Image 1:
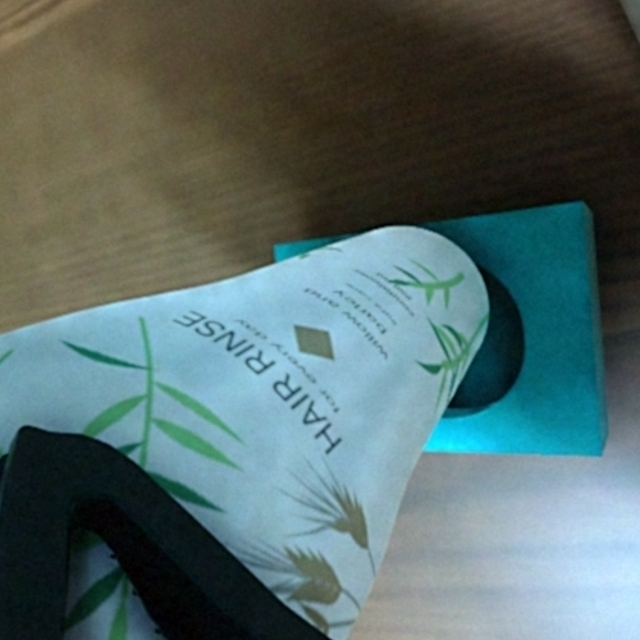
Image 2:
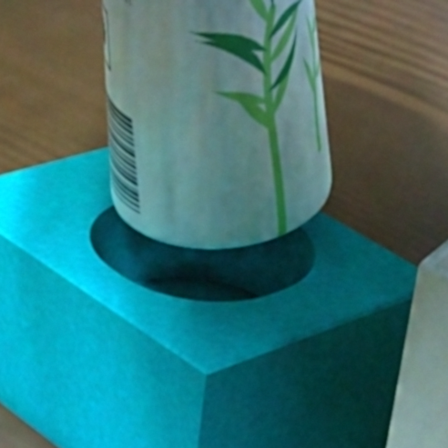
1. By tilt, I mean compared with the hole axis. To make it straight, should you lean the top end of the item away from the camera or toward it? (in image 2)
away
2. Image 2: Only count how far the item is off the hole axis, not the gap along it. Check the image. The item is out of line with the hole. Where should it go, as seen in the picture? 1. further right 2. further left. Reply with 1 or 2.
2
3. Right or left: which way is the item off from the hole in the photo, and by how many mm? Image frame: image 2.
Right, 2.8 mm
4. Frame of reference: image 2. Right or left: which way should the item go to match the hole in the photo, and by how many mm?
Left, 2.8 mm
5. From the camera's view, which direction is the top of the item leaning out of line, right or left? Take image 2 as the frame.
Left
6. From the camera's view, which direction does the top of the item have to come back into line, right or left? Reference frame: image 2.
Right
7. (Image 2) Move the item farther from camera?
No
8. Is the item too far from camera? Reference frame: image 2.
Yes
